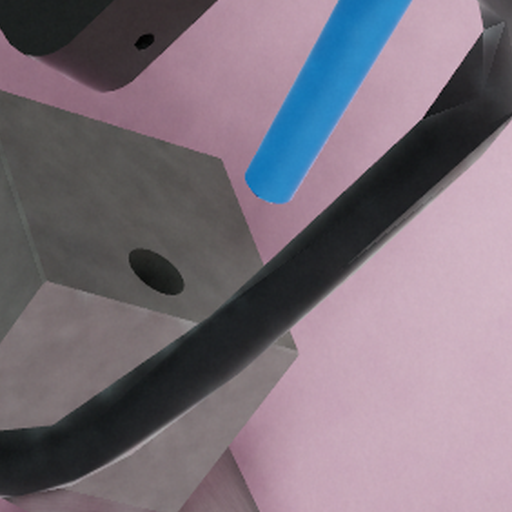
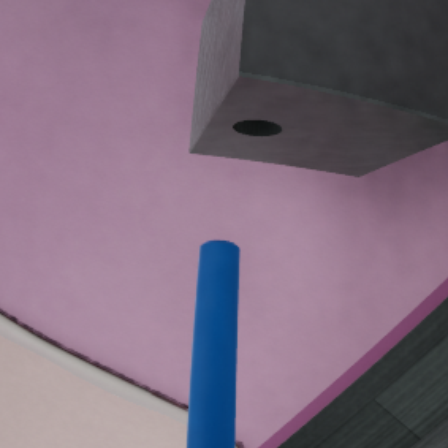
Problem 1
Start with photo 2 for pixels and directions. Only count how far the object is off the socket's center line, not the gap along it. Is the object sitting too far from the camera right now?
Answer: Yes
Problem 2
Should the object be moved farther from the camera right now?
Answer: No
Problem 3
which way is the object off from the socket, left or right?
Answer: left
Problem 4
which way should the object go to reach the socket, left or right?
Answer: right
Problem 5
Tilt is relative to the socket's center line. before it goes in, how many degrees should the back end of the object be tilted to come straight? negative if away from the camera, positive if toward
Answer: -8.8°
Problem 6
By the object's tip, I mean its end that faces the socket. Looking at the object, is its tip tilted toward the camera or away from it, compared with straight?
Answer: away
